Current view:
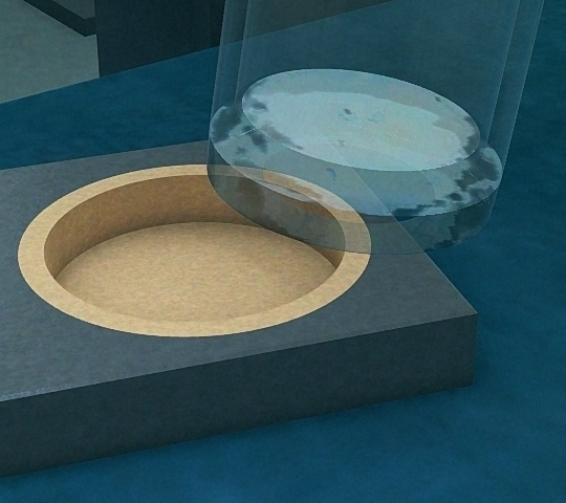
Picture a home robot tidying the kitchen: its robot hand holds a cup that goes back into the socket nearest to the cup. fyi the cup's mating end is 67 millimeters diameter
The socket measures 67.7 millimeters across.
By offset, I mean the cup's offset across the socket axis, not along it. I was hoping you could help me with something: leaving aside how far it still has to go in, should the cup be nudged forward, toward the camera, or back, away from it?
forward
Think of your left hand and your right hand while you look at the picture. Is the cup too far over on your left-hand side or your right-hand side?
It's too far over on the right-hand side.
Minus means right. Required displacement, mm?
35.1 mm
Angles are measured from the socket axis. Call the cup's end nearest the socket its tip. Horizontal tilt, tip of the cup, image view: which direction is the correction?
Right
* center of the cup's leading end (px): [348, 184]
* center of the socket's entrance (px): [194, 241]
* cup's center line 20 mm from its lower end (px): [362, 105]
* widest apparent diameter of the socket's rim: 301 px
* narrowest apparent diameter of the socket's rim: 146 px
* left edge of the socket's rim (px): [44, 242]
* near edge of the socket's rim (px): [187, 321]
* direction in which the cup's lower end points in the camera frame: [-0.12, 0.86, 0.49]
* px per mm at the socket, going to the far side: 2.2
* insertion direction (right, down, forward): [0.02, 0.87, 0.49]
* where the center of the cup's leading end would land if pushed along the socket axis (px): [348, 211]
